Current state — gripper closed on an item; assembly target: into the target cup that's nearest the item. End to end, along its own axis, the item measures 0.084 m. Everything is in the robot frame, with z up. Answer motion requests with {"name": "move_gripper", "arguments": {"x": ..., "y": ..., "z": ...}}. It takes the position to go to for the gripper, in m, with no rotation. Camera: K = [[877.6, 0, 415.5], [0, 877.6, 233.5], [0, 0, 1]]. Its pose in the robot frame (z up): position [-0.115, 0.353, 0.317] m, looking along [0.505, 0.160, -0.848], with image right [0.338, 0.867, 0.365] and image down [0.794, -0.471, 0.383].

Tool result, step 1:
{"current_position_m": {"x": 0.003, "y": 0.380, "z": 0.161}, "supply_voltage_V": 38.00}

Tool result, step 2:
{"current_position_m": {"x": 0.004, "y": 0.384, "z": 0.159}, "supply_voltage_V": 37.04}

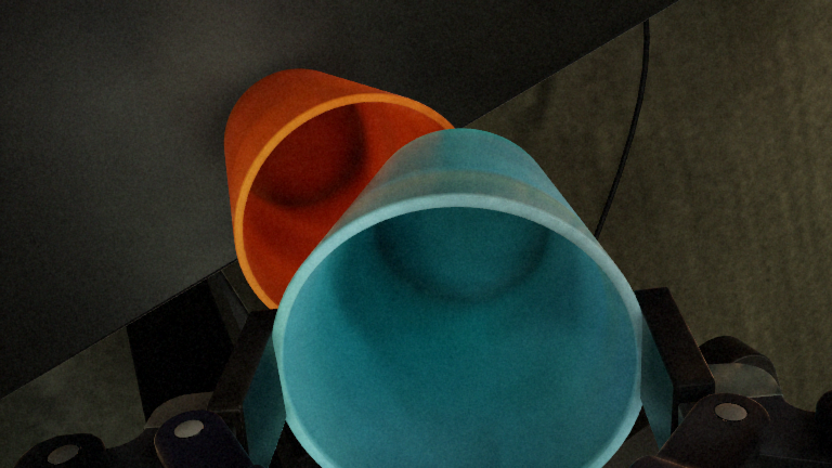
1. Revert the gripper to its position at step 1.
{"name": "move_gripper", "arguments": {"x": 0.003, "y": 0.380, "z": 0.161}}
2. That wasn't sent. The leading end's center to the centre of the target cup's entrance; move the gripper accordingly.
{"name": "move_gripper", "arguments": {"x": -0.001, "y": 0.360, "z": 0.143}}
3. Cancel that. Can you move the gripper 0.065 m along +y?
{"name": "move_gripper", "arguments": {"x": 0.004, "y": 0.449, "z": 0.159}}
